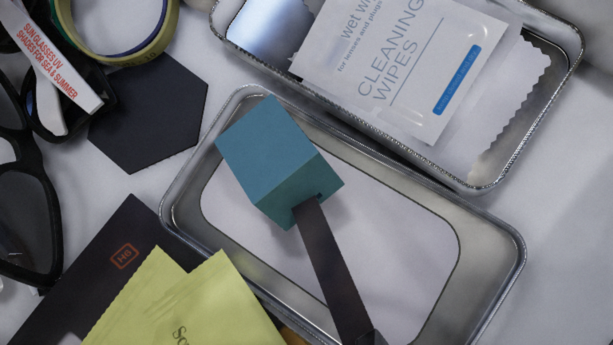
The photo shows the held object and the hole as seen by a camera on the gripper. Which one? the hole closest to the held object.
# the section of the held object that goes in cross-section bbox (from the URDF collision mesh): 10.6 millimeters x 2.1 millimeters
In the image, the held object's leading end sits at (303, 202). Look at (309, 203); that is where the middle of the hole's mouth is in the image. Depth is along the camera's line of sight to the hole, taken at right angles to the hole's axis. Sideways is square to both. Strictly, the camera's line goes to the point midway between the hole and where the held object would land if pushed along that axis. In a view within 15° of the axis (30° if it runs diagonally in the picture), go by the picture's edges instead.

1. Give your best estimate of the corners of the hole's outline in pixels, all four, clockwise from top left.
(296, 211), (319, 192), (322, 195), (299, 214)

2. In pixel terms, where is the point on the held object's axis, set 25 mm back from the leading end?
(326, 256)

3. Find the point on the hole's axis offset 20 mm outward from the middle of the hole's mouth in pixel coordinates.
(336, 240)

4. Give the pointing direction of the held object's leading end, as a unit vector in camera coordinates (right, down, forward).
[-0.32, -0.71, 0.62]

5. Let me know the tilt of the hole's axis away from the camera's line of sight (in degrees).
55

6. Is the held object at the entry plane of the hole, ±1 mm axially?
yes

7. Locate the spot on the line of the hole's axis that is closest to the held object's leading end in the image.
(309, 204)

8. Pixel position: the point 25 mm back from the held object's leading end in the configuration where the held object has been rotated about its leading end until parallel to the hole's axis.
(337, 250)

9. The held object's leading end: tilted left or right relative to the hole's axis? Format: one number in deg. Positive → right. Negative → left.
10

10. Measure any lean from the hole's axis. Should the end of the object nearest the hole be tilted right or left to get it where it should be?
left

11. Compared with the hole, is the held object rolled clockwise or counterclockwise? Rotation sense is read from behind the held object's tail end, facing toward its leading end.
clockwise

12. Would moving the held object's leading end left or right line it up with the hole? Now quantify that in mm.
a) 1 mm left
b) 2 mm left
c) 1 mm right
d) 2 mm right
d

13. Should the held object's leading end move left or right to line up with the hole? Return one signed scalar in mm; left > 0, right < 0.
-2

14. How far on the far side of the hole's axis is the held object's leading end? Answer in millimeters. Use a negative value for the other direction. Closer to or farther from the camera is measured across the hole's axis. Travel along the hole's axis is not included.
-3

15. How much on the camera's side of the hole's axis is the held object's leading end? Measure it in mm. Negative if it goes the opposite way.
3

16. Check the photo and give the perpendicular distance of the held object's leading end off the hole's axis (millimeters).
4
